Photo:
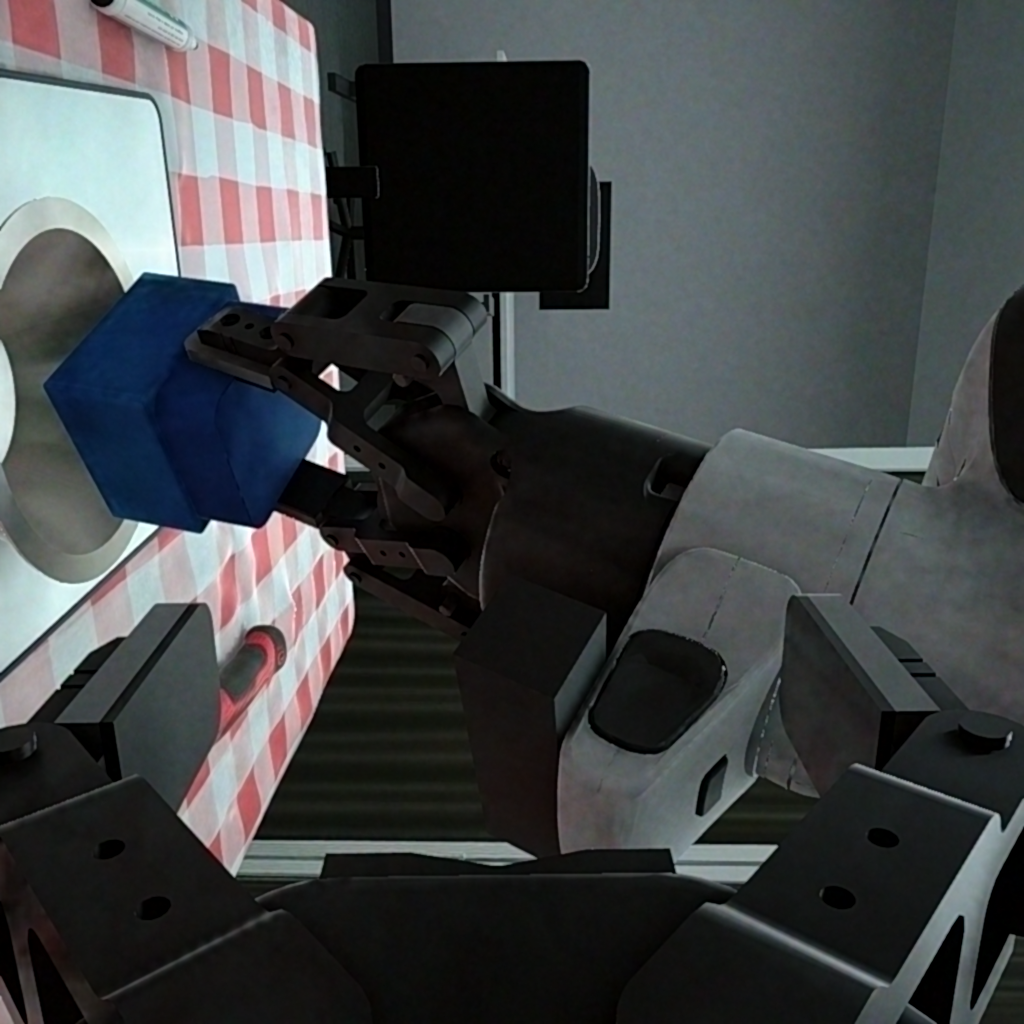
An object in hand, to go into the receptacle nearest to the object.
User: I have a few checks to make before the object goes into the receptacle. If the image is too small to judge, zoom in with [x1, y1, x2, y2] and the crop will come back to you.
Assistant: [0, 150, 590, 740]
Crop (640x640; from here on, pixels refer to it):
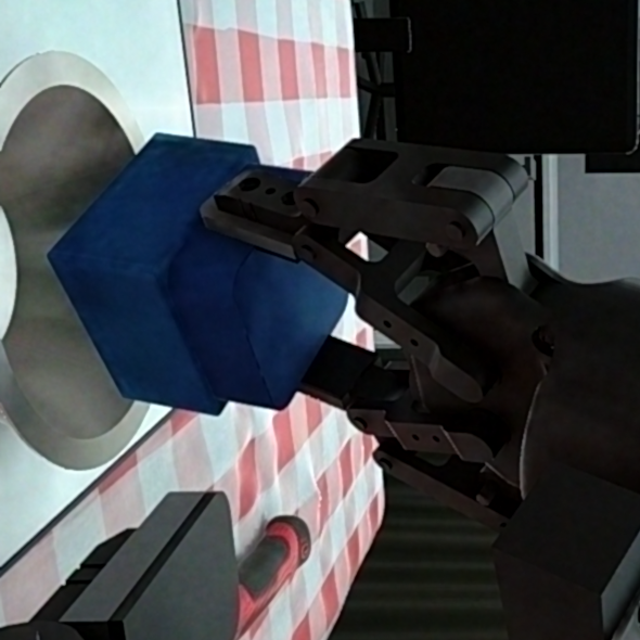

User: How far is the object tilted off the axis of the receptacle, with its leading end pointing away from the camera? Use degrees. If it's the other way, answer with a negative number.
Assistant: 12

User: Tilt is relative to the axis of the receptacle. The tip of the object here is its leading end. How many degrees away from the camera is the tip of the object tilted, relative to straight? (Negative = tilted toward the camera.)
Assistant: 12°
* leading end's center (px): (137, 266)
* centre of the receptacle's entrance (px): (87, 265)
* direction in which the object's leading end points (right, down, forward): [-0.96, -0.17, 0.22]
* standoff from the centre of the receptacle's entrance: 17.2 mm
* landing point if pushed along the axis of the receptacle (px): (87, 266)
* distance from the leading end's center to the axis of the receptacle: 0.7 mm
